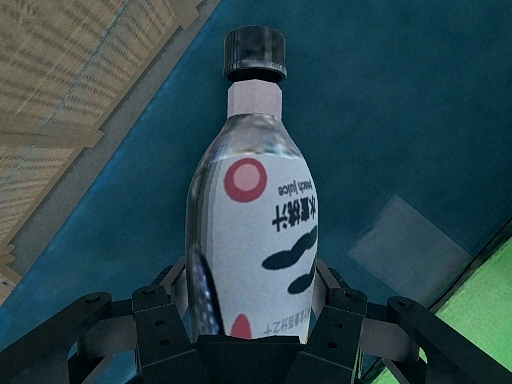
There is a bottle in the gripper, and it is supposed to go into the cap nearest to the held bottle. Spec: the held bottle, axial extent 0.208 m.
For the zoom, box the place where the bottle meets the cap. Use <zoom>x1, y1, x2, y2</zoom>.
<zoom>90, 0, 380, 290</zoom>
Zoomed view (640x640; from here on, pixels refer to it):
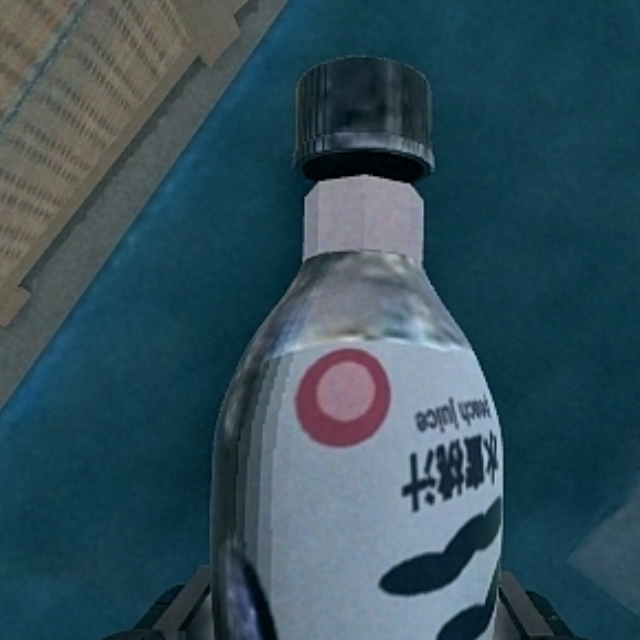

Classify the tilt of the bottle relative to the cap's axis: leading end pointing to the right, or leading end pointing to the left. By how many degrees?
Right, 0.9°

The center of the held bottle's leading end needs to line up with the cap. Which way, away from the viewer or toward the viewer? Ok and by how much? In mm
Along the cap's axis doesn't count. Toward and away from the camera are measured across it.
Away, 2.8 mm

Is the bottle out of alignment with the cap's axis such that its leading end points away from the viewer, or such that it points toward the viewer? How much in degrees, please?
Away, 5.4°

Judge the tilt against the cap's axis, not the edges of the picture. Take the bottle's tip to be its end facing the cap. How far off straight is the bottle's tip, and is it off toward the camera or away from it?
5.4°, away from the camera

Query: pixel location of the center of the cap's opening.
(363, 172)

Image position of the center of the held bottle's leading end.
(364, 199)

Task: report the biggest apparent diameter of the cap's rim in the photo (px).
123 px

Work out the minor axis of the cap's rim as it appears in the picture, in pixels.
39 px

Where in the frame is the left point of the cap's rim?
(301, 171)

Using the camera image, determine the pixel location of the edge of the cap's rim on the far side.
(363, 189)

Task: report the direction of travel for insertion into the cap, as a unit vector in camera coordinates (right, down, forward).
[0.01, -0.99, -0.12]

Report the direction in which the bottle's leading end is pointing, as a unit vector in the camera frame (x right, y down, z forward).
[0.02, -1.00, -0.03]

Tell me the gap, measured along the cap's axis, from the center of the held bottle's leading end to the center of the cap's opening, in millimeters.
7.0 mm

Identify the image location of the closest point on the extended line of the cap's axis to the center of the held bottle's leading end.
(362, 202)

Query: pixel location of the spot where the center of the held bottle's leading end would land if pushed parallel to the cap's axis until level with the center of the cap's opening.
(364, 168)

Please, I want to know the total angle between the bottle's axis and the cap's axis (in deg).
5.5°
